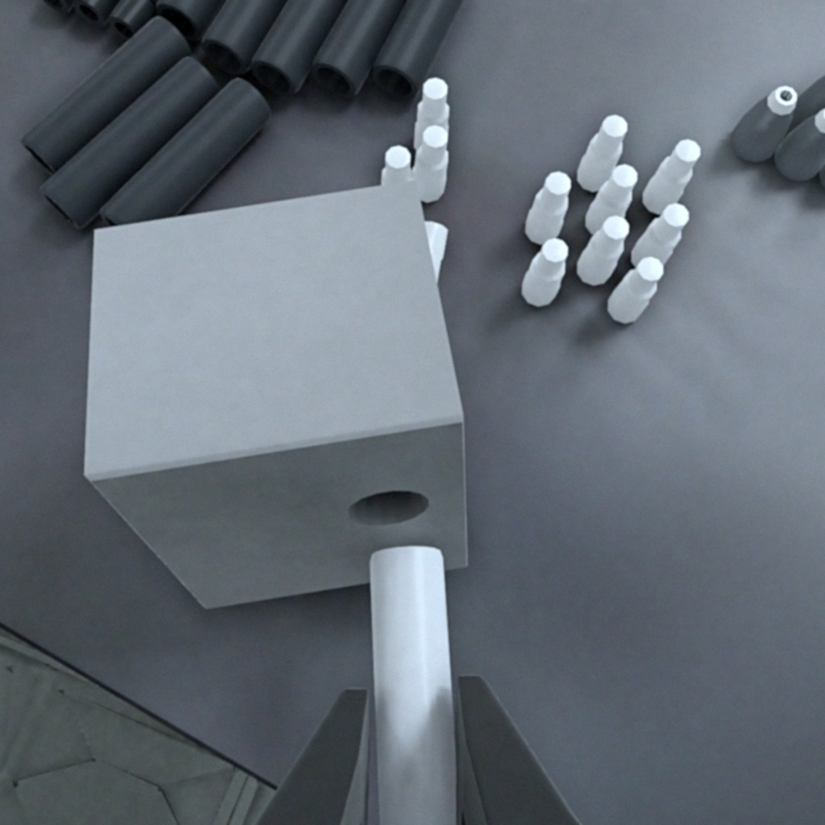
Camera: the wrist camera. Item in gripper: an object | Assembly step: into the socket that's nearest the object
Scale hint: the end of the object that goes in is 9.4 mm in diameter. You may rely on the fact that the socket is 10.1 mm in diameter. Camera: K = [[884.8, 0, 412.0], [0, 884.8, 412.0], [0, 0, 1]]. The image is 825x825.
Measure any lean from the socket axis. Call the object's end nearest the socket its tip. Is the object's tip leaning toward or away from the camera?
It's leaning toward the camera.
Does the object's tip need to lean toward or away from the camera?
It needs to lean away from the camera.
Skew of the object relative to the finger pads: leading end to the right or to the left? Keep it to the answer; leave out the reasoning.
left
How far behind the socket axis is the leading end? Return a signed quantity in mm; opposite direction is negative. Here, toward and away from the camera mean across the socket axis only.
+9.3
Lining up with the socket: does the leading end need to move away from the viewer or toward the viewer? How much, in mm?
9.3 mm toward
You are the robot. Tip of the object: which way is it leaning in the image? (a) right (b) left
a
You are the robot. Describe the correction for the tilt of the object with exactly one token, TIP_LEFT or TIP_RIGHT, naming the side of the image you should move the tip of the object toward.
TIP_LEFT
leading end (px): (406, 553)
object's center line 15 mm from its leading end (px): (412, 672)
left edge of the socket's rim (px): (347, 514)
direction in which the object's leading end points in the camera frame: [-0.05, -0.94, 0.35]
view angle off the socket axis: 66.5°
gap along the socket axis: 2.6 mm
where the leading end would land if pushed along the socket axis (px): (403, 534)
